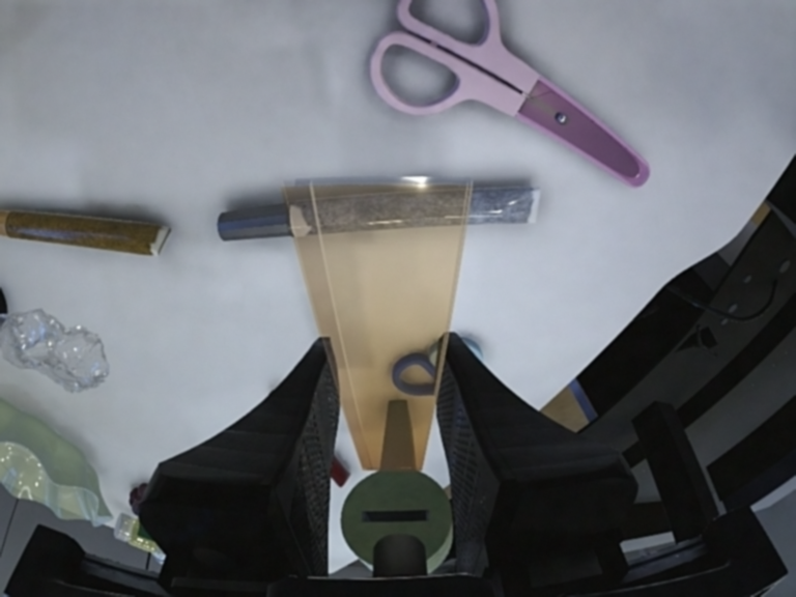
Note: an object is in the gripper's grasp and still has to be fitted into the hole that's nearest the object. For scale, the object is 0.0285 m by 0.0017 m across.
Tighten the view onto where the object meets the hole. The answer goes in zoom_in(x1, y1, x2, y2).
zoom_in(210, 270, 510, 570)
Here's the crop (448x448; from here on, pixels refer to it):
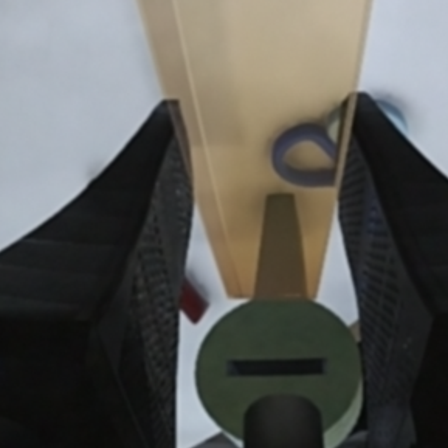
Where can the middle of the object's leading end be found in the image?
(272, 297)
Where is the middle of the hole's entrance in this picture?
(276, 367)
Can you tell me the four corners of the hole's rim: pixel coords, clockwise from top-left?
(231, 360), (322, 358), (323, 373), (230, 375)
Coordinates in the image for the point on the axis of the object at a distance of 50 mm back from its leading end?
(268, 249)
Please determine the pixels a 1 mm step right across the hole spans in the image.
2.8
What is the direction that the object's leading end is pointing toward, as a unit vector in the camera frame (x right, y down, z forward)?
[0.00, 0.62, 0.79]
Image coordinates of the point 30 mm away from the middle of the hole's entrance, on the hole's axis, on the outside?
(264, 338)
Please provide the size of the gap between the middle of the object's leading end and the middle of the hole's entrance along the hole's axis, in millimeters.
30 mm
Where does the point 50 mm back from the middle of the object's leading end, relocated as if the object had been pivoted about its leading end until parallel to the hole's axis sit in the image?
(246, 217)
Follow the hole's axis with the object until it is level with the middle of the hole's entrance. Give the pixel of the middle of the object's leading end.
(283, 331)
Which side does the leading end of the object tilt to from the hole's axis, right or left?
Left
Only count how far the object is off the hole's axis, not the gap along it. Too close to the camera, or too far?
Too far.
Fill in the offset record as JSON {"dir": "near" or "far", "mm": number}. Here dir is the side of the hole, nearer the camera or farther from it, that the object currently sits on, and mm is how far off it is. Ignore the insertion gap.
{"dir": "far", "mm": 13}
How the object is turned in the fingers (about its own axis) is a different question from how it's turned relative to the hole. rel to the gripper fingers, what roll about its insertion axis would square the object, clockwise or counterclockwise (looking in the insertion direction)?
counterclockwise
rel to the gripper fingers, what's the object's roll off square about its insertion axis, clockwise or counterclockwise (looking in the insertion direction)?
clockwise
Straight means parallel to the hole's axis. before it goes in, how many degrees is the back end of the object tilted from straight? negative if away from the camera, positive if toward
+12°
